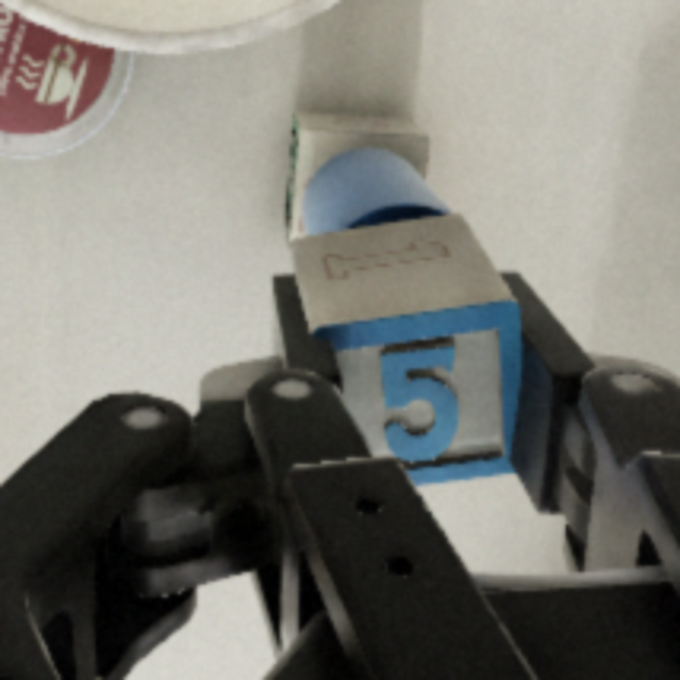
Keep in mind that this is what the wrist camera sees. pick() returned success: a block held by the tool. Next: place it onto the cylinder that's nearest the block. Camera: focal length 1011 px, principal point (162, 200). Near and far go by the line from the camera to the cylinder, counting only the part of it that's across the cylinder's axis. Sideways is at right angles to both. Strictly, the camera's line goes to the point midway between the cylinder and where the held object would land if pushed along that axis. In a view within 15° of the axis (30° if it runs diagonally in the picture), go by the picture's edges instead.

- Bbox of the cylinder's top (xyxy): [321, 204, 489, 361]
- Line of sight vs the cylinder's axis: 19 degrees
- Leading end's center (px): (383, 303)
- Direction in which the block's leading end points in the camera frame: [0.02, -0.38, 0.92]
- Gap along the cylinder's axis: 5 mm
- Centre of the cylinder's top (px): (404, 285)
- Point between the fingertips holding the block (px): (389, 329)

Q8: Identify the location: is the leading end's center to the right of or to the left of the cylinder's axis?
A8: Left

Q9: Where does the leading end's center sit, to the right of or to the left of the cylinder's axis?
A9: Left

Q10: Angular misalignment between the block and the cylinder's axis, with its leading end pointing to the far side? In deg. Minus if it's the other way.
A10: -11

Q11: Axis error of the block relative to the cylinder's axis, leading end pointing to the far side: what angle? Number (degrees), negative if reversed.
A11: -11

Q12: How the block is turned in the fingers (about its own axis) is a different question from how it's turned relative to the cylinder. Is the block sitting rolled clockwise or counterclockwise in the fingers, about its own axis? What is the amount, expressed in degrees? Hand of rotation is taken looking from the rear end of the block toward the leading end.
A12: Counterclockwise, 8 degrees

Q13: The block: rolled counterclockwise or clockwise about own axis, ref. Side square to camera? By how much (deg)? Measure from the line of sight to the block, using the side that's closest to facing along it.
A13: Clockwise, 13 degrees
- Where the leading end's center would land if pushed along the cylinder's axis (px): (379, 293)
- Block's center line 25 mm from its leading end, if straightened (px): (406, 355)
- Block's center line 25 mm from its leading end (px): (414, 383)
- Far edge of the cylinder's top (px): (438, 356)
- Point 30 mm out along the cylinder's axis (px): (436, 345)
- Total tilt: 11 degrees
